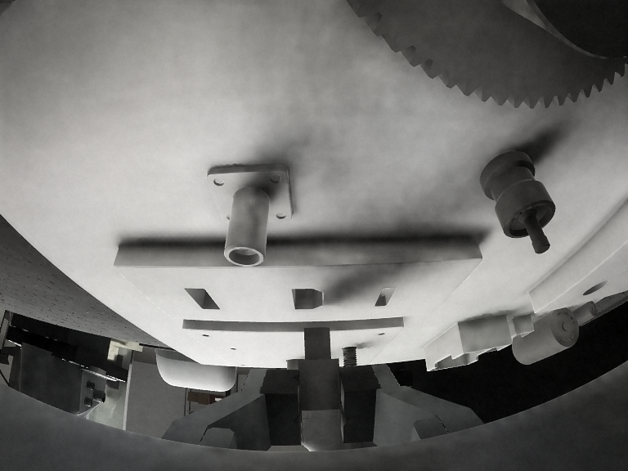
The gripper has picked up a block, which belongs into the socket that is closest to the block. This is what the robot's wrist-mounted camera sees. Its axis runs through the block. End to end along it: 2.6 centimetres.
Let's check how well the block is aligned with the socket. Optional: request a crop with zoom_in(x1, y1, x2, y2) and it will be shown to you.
zoom_in(210, 270, 390, 450)
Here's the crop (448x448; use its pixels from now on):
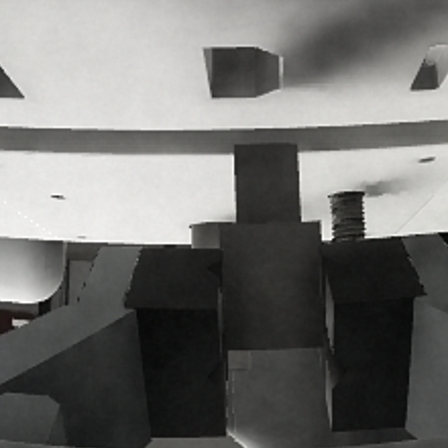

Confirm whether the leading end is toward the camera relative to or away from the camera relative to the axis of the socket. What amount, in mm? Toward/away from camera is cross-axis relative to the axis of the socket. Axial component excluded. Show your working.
Leading end at (265, 150), socket at (243, 75)
Gap along the axis ≈ 9.9 mm
Pushed straight in, it lands at (263, 84)
Its miss has a component of 8.8 px away from the camera
Scale that way ≈ 2.62 px/mm
Offset = 8.8 / 2.62 = 3.4 mm
Answer: away, 3.4 mm

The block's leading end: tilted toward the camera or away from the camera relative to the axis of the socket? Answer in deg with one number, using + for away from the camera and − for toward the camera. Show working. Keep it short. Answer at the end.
If it were straight, the block would be seen about 74° from end-on
It's seen about 83° from end-on
Its rear end leans 83 - 74 = 9° away from the camera, so its leading end points toward the camera
Answer: -9

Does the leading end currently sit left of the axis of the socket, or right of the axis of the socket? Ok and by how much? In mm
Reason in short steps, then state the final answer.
Leading end at (265, 150), socket at (243, 75)
Gap along the axis ≈ 9.9 mm
Pushed straight in, it lands at (263, 84)
Its miss has a component of 19.5 px right
Scale that way ≈ 7.2 px/mm
Offset = 19.5 / 7.2 = 2.7 mm
Answer: right, 2.7 mm

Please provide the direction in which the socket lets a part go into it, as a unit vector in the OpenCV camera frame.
[-0.03, -0.83, 0.56]

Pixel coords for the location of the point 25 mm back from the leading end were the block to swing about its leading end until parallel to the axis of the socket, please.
(270, 333)
